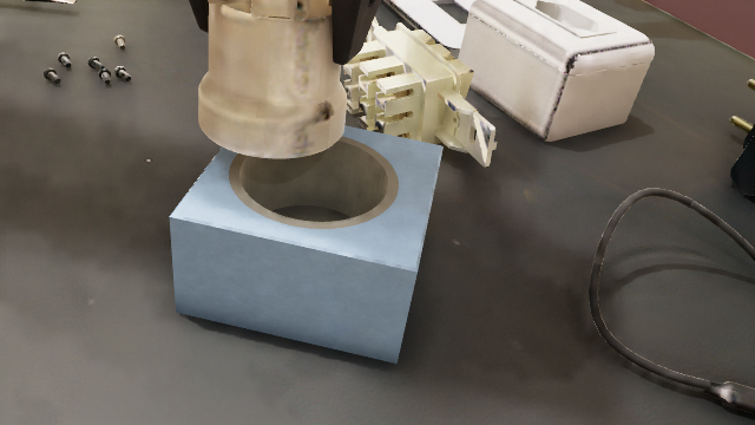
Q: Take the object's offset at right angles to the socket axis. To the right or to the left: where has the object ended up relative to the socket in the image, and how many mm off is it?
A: To the left, 12.9 mm
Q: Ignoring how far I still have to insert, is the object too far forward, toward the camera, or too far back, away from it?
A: It's too far back.
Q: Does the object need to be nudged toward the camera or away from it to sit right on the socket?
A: Toward it
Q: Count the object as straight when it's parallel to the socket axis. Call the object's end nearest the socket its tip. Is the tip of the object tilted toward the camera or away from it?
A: toward
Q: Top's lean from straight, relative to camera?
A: 3° away from the camera.
